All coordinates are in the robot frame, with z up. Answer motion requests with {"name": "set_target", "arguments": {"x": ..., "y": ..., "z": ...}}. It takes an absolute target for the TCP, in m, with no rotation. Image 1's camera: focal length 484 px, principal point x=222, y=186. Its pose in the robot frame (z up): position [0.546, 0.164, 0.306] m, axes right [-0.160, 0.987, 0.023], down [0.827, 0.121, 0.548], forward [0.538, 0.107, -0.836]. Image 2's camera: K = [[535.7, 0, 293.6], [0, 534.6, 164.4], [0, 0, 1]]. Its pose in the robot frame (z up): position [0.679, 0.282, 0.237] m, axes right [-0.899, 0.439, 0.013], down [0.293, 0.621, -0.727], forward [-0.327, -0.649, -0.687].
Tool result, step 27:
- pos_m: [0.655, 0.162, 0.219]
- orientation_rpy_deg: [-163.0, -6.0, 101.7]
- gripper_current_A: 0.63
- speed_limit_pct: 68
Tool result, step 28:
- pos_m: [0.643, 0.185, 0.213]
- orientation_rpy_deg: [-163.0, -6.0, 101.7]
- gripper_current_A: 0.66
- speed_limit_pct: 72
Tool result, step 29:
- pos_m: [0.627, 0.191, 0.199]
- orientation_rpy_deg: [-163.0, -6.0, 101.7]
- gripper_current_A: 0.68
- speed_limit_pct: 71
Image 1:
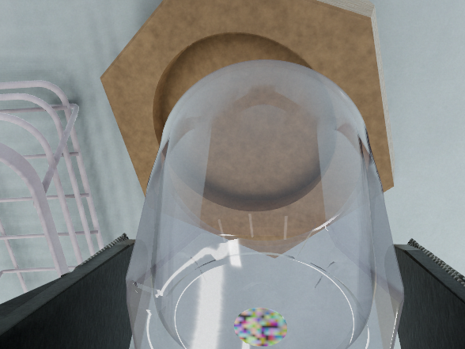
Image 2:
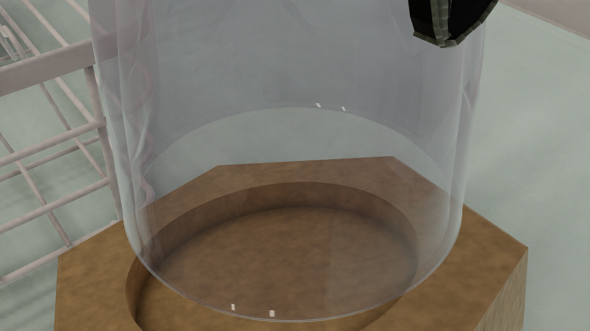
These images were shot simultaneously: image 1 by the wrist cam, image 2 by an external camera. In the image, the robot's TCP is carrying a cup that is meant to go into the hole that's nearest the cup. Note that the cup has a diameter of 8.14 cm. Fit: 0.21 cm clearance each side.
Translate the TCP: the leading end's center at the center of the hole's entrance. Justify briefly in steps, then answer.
Now at [0.627, 0.191, 0.199]
Move by [0.003, -0.007, -0.031]
x: 0.627 + 0.003 = 0.630
y: 0.191 - 0.007 = 0.184
z: 0.199 - 0.031 = 0.168
So: {"name": "set_target", "arguments": {"x": 0.630, "y": 0.184, "z": 0.168}}
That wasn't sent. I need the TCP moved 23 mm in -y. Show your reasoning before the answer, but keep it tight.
Now at [0.627, 0.191, 0.199]
Move by [0.000, -0.023, 0.000]
x: 0.627 + 0.000 = 0.627
y: 0.191 - 0.023 = 0.168
z: 0.199 + 0.000 = 0.199
So: {"name": "set_target", "arguments": {"x": 0.627, "y": 0.168, "z": 0.199}}
